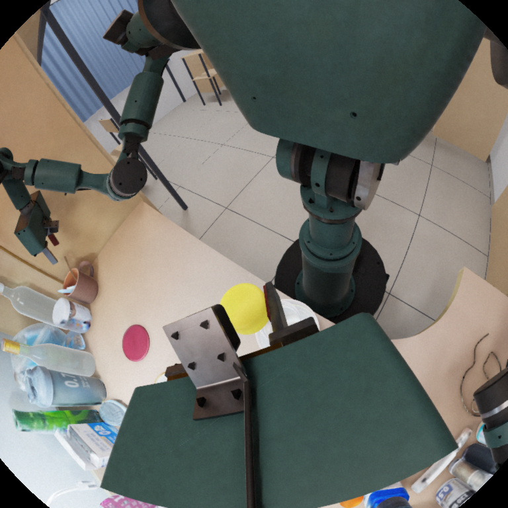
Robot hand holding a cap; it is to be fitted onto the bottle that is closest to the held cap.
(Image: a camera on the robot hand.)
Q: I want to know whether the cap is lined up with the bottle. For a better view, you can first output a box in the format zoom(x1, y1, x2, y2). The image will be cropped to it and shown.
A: zoom(180, 240, 330, 390)
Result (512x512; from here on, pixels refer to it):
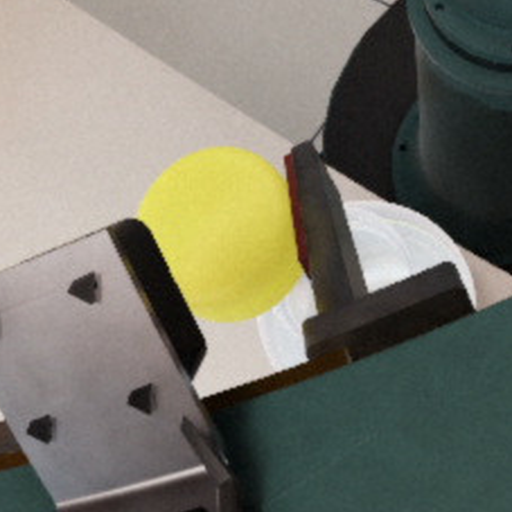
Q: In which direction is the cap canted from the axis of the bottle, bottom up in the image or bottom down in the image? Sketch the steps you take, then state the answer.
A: Bottom at (233, 244)
10 mm back along its center line: (217, 231)
If it were straight, that would be at (222, 235)
The difference has a component of 4.5 px up in the image
At about 4.11 px/mm, that's 4.5 / 4.11 = 1.1 mm
Its upper end leans asin(1.1 / 10) = 6° that way, so its bottom points down in the image
Final answer: Down
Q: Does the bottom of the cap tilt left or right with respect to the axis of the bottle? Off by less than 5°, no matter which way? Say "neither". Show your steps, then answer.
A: Bottom at (233, 244)
10 mm back along its center line: (217, 231)
If it were straight, that would be at (222, 235)
The difference has a component of 4.8 px left
At about 4.09 px/mm, that's 4.8 / 4.09 = 1.2 mm
Its upper end leans asin(1.2 / 10) = 7° that way, so its bottom points right
Final answer: Right
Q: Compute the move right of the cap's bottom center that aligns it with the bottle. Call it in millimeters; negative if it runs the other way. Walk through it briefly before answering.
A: Bottom at (233, 244), bottle at (338, 276)
Gap along the axis ≈ 11.3 mm
Pushed straight on, it lands at (245, 253)
Its miss has a component of 92.4 px left
Scale that way ≈ 3.86 px/mm
Offset = 92.4 / 3.86 = 23.9 mm
Final answer: 23.9
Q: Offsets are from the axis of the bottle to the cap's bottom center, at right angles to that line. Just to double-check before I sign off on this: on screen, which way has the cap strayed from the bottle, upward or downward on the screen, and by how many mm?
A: Upward, 7.3 mm
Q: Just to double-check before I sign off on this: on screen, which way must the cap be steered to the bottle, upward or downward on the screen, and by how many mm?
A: Downward, 7.3 mm
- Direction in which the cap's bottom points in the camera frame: [0.36, 0.53, 0.77]
